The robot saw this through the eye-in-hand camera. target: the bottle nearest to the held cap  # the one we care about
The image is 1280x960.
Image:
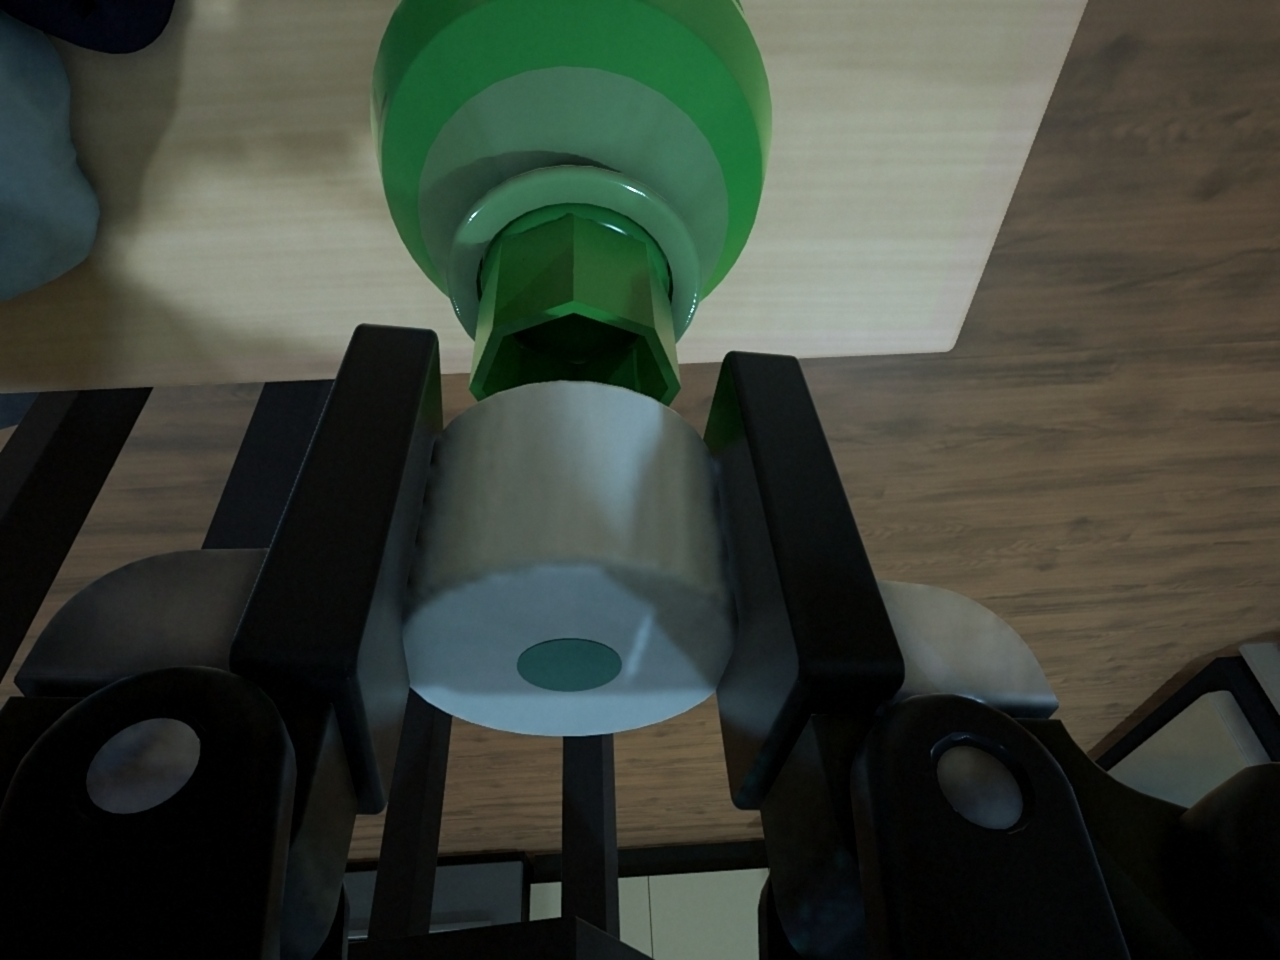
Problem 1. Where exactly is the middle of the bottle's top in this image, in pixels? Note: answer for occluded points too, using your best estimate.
(575, 388)
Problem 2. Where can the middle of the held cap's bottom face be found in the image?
(572, 487)
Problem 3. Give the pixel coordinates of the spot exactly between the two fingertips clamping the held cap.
(577, 418)
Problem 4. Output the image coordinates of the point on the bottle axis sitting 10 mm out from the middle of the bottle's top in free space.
(576, 451)
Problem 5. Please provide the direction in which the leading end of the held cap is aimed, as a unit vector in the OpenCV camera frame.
[-0.05, -0.74, 0.67]
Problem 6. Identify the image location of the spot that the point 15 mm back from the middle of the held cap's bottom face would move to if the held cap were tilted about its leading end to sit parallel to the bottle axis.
(572, 613)
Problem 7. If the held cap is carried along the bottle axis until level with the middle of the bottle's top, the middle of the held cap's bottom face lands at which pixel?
(572, 388)
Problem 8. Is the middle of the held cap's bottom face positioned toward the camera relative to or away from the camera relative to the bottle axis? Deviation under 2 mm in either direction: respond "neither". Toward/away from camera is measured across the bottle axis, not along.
neither
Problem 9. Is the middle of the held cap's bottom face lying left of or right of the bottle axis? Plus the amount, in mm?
0.3 mm left
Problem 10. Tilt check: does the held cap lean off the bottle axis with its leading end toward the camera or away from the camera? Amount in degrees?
2° away
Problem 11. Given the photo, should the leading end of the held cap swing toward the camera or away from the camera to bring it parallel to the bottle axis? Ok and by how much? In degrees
2° toward
